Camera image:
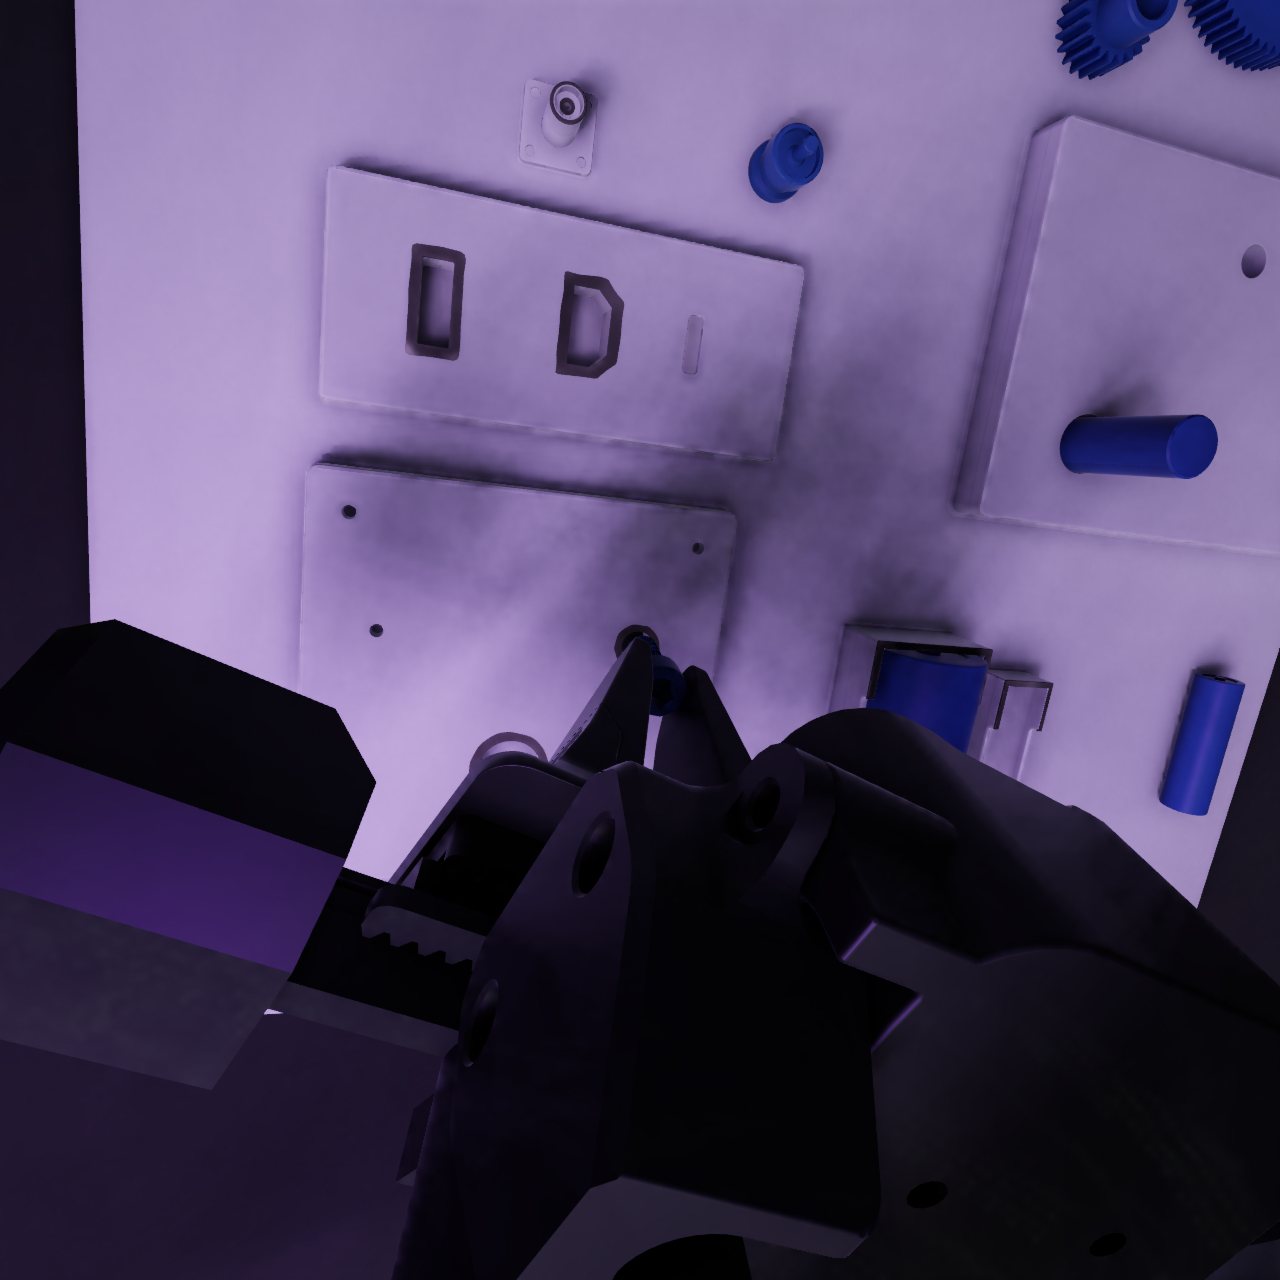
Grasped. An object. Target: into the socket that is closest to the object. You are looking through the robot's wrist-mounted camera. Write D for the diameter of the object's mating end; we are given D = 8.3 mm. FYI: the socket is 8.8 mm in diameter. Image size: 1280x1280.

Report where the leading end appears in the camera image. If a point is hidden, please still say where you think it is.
[641, 649]
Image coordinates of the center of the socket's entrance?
[637, 646]
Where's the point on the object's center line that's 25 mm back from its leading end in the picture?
[656, 685]
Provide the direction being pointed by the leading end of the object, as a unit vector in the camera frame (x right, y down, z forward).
[-0.13, -0.33, 0.94]
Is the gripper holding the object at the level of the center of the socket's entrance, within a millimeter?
no
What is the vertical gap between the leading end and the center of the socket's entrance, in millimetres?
10.0 mm
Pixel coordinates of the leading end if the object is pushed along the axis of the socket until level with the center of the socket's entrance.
[632, 640]
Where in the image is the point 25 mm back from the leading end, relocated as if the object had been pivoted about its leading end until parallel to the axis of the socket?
[667, 676]
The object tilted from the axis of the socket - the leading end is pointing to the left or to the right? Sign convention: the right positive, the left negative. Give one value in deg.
6.5
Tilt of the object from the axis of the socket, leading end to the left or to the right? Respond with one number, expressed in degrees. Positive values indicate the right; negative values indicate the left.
6.5
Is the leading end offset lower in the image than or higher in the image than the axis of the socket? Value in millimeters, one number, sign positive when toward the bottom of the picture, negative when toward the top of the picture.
-2.0
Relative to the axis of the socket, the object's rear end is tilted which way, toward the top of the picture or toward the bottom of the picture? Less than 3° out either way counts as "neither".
down
